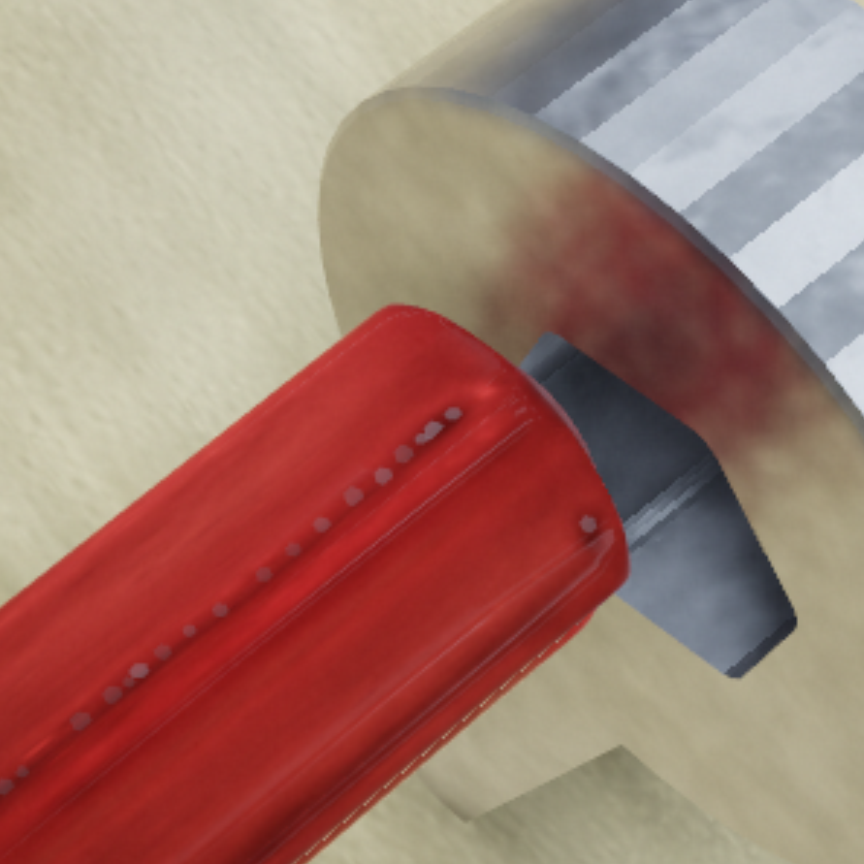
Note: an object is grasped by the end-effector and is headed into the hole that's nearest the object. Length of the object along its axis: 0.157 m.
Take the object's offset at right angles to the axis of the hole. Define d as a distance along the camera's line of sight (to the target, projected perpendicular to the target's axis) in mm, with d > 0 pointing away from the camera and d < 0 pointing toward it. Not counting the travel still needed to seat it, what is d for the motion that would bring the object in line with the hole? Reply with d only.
-1.4

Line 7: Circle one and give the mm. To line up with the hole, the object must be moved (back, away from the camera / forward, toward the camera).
Forward, toward the camera, 1.4 mm

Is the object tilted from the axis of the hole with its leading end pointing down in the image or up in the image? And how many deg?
1° up

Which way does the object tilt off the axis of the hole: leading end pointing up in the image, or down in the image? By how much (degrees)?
1° up

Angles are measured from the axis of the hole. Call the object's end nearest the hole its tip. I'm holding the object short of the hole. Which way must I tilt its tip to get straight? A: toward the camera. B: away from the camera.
B

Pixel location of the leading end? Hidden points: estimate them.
(541, 420)

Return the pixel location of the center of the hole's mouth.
(643, 509)

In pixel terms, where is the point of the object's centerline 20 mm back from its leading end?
(333, 592)

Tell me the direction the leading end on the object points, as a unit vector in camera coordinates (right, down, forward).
[0.70, -0.59, 0.41]

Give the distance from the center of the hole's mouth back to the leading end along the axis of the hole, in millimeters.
1.2

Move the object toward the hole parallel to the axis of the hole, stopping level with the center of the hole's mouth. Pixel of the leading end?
(554, 410)
